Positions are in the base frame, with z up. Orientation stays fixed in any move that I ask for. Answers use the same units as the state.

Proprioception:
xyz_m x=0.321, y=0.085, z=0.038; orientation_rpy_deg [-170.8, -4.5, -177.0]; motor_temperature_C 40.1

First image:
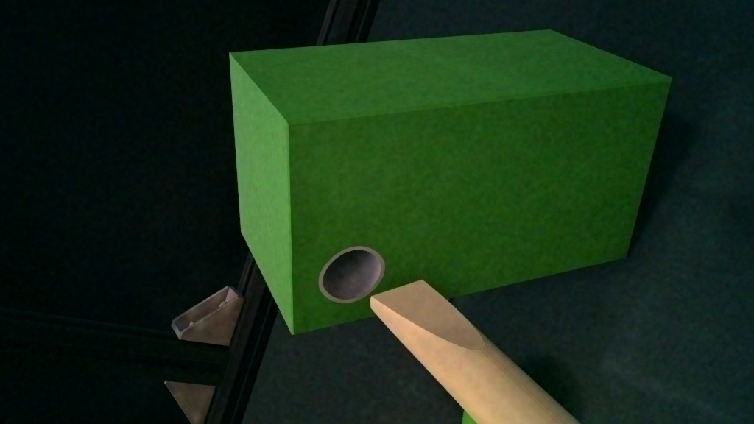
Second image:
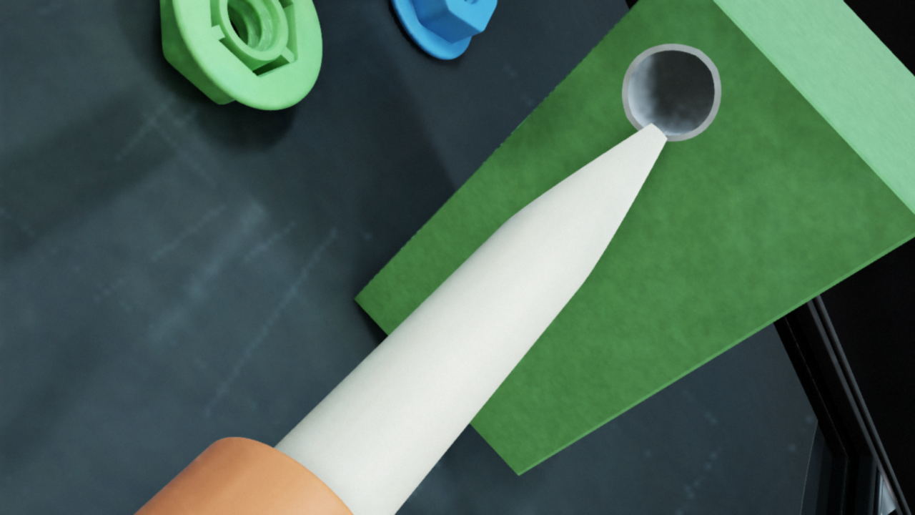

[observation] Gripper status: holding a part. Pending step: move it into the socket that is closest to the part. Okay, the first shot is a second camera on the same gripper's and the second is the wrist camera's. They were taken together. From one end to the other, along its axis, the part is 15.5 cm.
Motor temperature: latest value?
40.1 C
